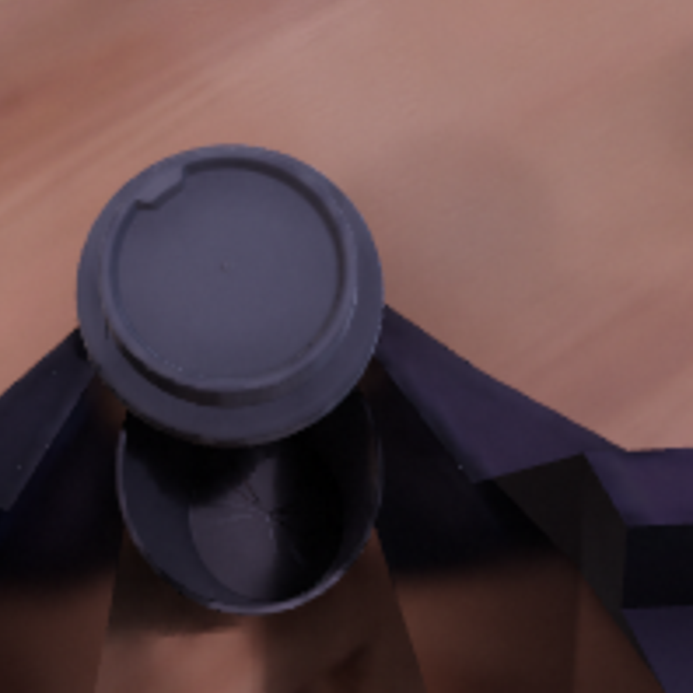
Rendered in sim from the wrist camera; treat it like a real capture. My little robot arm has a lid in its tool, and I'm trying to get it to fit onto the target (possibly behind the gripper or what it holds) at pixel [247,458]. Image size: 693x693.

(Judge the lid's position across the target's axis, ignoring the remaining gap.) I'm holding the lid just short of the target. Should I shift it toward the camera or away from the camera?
I should shift it toward the camera.

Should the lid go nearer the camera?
Yes

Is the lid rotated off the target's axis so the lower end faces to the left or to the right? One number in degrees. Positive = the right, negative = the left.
-3.3

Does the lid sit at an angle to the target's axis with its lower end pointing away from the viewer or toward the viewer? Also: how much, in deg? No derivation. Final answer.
Away, 2.2 deg
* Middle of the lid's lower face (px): (228, 286)
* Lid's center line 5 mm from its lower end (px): (227, 270)

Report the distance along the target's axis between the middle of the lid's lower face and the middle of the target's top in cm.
Can't tell exactly when looking along the axis: roughly 0.50 to 1.70 cm. A look from the side would help.
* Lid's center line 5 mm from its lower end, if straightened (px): (224, 269)
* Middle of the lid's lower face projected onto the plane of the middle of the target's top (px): (234, 307)
